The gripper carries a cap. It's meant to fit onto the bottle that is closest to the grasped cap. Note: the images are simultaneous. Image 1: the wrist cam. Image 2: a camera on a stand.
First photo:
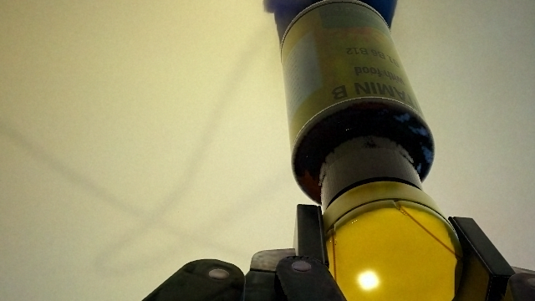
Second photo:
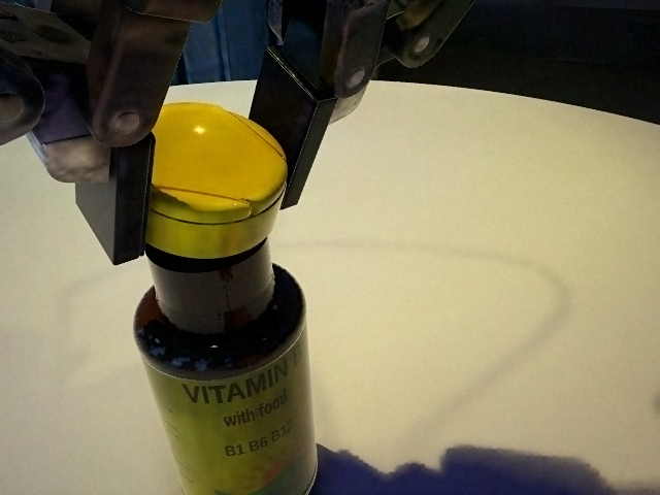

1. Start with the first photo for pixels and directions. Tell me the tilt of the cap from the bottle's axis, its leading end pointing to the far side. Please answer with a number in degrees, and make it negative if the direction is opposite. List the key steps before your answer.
Leading end at [381, 241]
10 mm back along its center line: [387, 260]
If it were straight, that would be at [387, 268]
The difference has a component of 6.9 px to the near side
At about 2.19 px/mm, that's 6.9 / 2.19 = 3.2 mm
Its rear end leans asin(3.2 / 10) = 19° that way, so its leading end points to the far side
Answer: 19
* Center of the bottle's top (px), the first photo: [376, 214]
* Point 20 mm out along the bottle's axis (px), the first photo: [388, 266]
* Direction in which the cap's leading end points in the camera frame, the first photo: [0.02, -0.37, 0.93]
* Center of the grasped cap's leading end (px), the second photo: [201, 200]
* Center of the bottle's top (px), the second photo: [207, 236]
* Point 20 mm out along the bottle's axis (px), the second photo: [194, 167]
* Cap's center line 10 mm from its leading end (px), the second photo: [203, 170]
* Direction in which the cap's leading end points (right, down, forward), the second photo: [-0.23, 0.68, 0.70]
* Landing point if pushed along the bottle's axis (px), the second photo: [207, 235]
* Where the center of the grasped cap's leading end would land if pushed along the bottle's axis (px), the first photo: [374, 215]
